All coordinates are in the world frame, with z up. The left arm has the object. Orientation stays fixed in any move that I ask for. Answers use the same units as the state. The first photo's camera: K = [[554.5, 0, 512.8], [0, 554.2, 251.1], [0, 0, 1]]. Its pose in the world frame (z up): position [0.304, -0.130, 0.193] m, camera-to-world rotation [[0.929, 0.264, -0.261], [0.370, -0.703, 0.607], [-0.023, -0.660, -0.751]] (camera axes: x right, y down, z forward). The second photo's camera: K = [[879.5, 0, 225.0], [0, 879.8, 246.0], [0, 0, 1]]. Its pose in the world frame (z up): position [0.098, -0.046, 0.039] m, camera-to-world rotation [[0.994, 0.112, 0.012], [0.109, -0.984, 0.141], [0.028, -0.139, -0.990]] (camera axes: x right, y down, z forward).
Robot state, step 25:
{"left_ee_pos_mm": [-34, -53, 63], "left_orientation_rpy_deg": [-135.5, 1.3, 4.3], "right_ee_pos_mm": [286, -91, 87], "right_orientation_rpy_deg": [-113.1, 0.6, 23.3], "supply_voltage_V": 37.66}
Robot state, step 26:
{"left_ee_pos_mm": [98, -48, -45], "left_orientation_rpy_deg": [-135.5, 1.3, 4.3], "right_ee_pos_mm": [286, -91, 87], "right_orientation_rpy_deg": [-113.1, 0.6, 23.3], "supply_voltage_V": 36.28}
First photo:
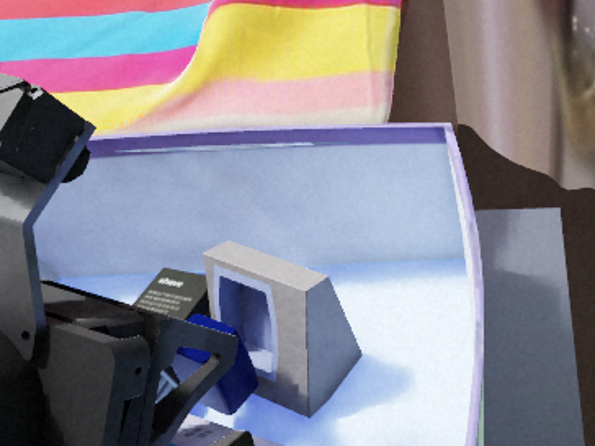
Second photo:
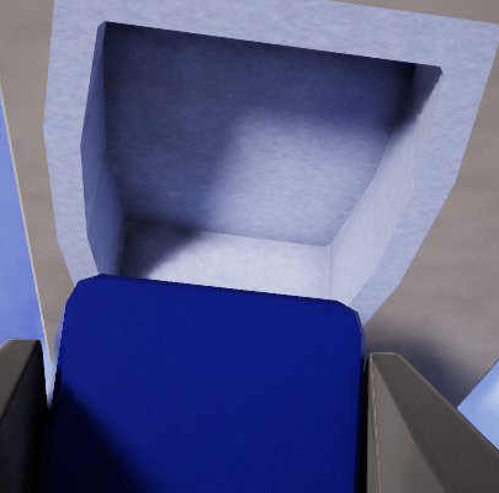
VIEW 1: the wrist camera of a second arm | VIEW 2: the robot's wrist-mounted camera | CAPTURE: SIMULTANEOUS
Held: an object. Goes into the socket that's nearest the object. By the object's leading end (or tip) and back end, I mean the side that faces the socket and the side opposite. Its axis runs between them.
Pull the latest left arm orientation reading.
[-135.5, 1.3, 4.3]
